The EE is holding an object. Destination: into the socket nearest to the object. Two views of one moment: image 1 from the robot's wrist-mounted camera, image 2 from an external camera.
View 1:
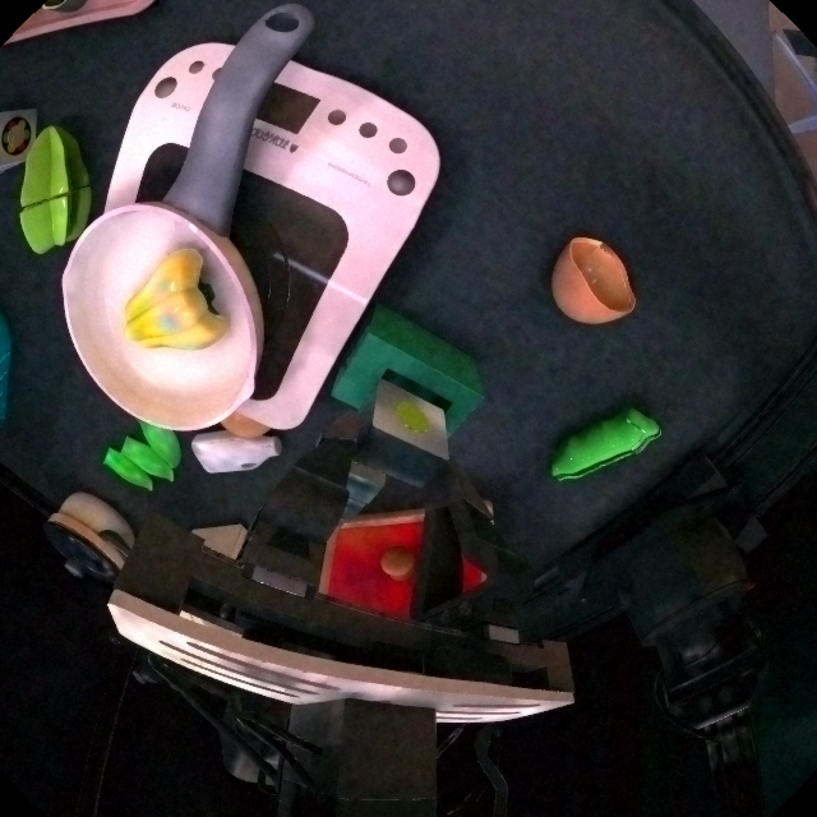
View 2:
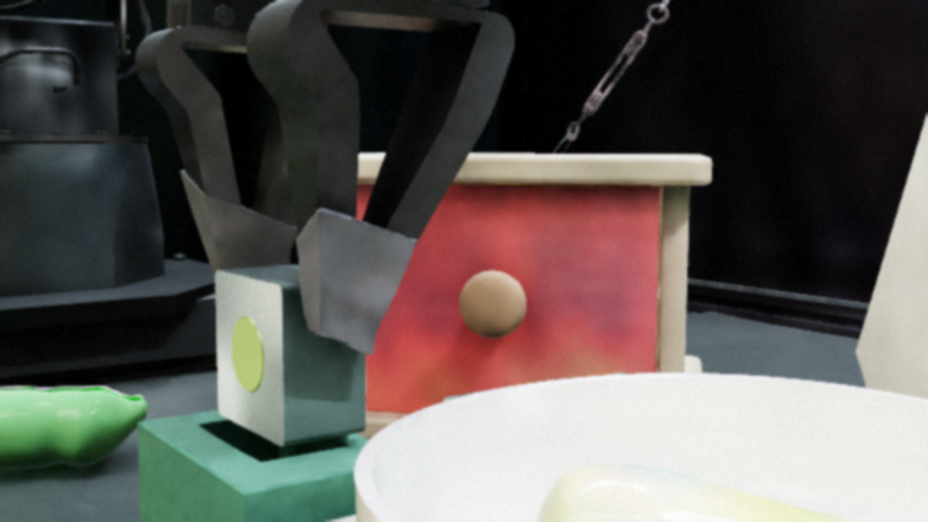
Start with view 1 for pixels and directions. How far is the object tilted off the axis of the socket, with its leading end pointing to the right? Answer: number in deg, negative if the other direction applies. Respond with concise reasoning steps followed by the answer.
Leading end at x=401, y=409
30 mm back along its center line: x=399, y=448
If it were straight, that would be at x=399, y=448
The difference has a component of 0.2 px to the right
At about 2.25 px/mm, that's 0.2 / 2.25 = 0.1 mm
Its rear end leans asin(0.1 / 30) = 0° that way
So: 0
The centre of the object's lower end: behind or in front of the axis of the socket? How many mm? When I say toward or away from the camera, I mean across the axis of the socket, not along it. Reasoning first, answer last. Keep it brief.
View 1: leading end at x=401, y=409, socket at x=409, y=402
View 2: leading end at x=289, y=423, socket at x=270, y=434
Let g be the gap along the axis, d the offset away from view 1's camera, and s the offset to the right in view 1
s ≈ -4.0 mm
In view 1 it looks 3.6 mm out along the axis: 0.58 g + 0.82 d + 0.01 s = 3.6
In view 2 it looks 2.6 mm out along the axis: 0.96 g + 0.22 d + 0.15 s = 2.6
Solving: g = 2.8 mm, d = 2.5 mm
So: 2.5 mm behind
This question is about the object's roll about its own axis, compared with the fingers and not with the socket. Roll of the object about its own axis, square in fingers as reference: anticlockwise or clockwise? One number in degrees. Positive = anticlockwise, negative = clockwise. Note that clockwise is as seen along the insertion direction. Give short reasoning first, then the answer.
Across its leading end, its midline runs from x=368, y=392 to x=432, y=424
Square in the fingers, that would run from x=369, y=392 to x=431, y=425
So it's rolled about 2° anticlockwise
So: 2
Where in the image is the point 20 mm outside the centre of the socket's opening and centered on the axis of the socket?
x=409, y=426
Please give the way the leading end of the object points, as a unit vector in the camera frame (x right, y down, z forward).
[0.01, -0.59, 0.81]
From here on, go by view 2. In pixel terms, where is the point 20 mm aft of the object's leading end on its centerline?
x=288, y=343
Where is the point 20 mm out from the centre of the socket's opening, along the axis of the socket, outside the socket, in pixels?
x=269, y=355
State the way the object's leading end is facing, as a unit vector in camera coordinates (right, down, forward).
[0.00, 0.99, 0.11]
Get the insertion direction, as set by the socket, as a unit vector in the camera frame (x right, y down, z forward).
[0.00, 0.99, 0.11]
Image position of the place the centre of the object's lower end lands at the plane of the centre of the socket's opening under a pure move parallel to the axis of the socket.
x=289, y=434
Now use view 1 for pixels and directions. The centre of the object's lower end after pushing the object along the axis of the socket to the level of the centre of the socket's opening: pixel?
x=401, y=405
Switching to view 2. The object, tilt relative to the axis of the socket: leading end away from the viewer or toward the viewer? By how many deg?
0°
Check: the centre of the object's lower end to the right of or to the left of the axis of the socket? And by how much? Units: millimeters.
4.7 mm right
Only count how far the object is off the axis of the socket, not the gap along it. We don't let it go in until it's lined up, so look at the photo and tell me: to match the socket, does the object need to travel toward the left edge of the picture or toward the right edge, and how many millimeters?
Toward the left edge, 4.7 mm
